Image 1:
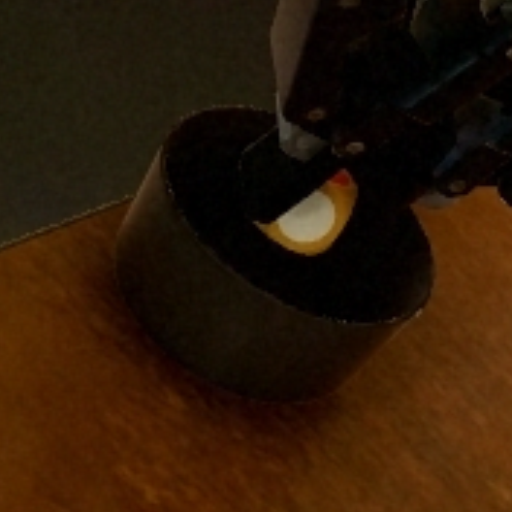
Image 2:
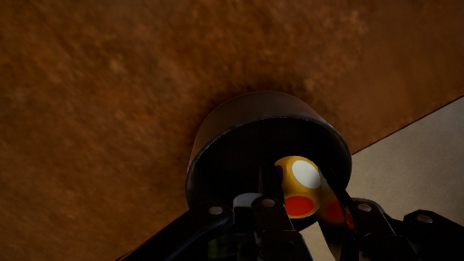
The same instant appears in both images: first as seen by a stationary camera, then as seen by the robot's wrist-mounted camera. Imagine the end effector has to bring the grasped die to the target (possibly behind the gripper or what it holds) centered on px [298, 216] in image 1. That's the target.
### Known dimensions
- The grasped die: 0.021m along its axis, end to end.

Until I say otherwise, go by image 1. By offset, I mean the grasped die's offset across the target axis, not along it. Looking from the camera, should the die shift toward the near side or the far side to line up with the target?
Far side
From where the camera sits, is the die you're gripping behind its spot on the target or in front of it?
In front
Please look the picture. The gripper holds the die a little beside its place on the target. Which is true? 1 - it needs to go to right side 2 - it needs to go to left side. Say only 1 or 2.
1
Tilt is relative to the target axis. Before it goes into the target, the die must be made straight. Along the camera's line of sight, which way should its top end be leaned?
Toward the camera
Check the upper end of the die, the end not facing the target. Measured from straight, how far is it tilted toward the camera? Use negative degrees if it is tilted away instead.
-14°
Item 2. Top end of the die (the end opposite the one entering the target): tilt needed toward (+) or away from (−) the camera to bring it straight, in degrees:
14°
